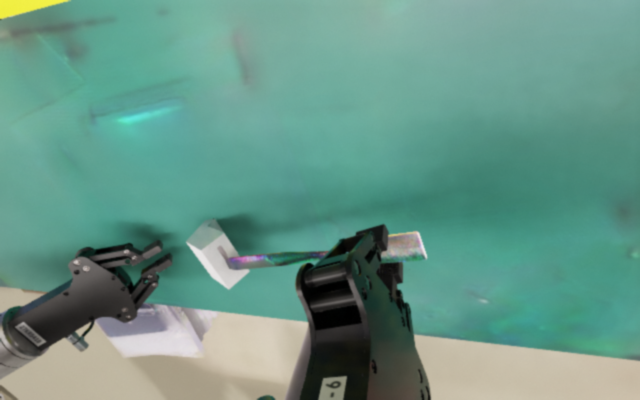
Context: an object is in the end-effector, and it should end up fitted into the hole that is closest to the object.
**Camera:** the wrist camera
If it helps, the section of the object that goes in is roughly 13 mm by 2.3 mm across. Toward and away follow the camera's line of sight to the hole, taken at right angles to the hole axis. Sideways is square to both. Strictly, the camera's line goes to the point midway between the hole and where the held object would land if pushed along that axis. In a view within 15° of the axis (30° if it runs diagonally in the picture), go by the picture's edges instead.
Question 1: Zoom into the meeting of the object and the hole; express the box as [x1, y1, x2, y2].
[180, 220, 280, 320]
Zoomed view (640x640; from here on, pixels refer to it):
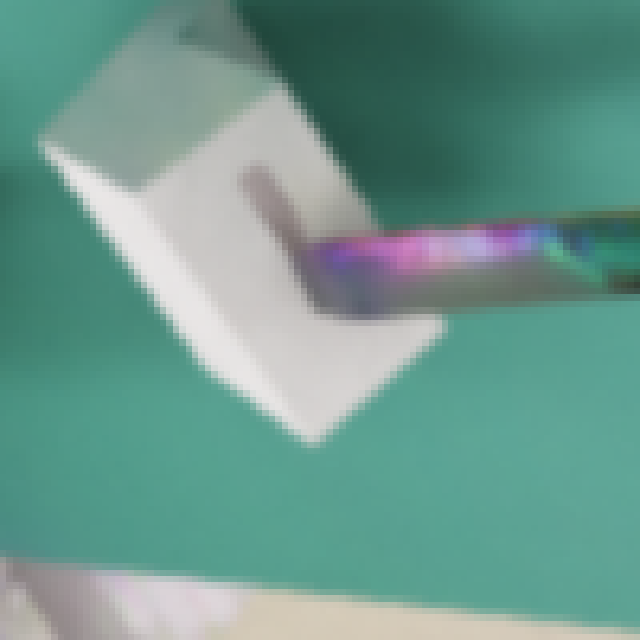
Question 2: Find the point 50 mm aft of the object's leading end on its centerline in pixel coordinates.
[540, 260]
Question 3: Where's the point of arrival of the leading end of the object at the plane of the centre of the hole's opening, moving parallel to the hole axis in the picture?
[292, 274]
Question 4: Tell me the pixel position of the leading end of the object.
[306, 283]
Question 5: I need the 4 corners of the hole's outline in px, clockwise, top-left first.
[234, 179], [260, 158], [314, 238], [289, 258]
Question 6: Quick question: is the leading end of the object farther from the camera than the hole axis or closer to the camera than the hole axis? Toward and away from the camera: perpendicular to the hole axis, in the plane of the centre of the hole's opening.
farther
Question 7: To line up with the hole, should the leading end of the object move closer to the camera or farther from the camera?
closer
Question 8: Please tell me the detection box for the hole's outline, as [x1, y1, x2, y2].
[234, 158, 314, 258]
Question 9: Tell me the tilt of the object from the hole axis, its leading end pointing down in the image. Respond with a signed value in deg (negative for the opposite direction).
20
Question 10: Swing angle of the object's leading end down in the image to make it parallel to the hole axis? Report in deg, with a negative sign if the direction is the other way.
-20
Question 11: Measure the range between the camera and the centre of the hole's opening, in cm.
30.9 cm
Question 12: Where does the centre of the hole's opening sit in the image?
[275, 209]
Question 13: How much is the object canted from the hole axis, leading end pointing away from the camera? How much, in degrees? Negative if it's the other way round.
-3
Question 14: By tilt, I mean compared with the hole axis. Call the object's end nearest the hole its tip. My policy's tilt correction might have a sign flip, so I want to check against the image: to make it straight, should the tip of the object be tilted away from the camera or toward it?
The tip should be tilted away from the camera.
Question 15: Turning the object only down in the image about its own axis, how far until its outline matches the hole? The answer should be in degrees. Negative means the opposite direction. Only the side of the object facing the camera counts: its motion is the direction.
12
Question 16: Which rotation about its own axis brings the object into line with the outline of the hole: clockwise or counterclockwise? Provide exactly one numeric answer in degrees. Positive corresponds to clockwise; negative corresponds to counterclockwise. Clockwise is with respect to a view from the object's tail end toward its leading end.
-12
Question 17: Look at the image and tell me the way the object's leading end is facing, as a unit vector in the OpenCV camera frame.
[-0.78, 0.18, 0.60]
